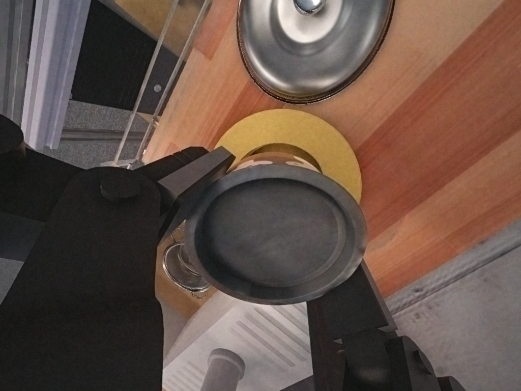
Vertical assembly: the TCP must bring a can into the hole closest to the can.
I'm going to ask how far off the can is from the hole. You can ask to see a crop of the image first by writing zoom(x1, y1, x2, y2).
zoom(180, 70, 390, 280)
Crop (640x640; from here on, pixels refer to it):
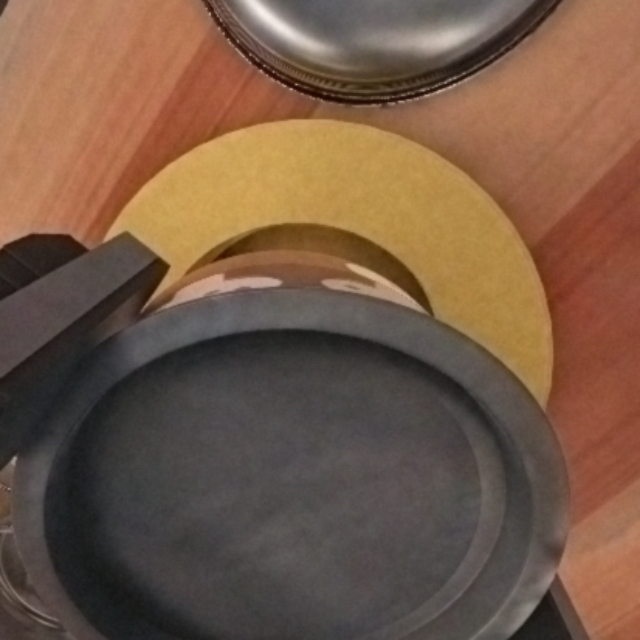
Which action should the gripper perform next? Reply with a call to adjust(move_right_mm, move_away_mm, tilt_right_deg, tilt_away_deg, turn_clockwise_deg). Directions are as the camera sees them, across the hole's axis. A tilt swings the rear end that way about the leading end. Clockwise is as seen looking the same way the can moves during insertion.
adjust(-0.9, -0.6, -12, -6, 0)
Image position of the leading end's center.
(279, 424)
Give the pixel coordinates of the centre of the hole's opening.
(293, 379)
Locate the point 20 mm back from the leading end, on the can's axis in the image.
(281, 498)
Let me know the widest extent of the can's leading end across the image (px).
352
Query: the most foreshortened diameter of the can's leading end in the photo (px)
303
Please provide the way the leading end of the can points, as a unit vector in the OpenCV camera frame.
[0.05, -0.45, 0.89]
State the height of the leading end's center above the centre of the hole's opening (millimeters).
24.6
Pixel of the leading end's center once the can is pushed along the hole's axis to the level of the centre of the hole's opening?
(295, 383)
